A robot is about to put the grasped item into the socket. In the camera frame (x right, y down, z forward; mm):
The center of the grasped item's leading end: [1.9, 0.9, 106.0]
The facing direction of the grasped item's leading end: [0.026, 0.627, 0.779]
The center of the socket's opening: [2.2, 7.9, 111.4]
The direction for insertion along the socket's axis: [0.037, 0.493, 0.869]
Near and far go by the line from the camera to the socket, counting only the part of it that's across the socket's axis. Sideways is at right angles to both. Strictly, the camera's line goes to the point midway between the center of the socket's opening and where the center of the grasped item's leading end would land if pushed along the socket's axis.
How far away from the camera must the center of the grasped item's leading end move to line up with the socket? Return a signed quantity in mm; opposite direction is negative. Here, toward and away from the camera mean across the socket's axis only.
-4
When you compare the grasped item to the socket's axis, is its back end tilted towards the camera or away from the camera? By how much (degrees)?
9° away
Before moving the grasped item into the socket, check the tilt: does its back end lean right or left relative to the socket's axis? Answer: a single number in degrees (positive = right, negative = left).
+1
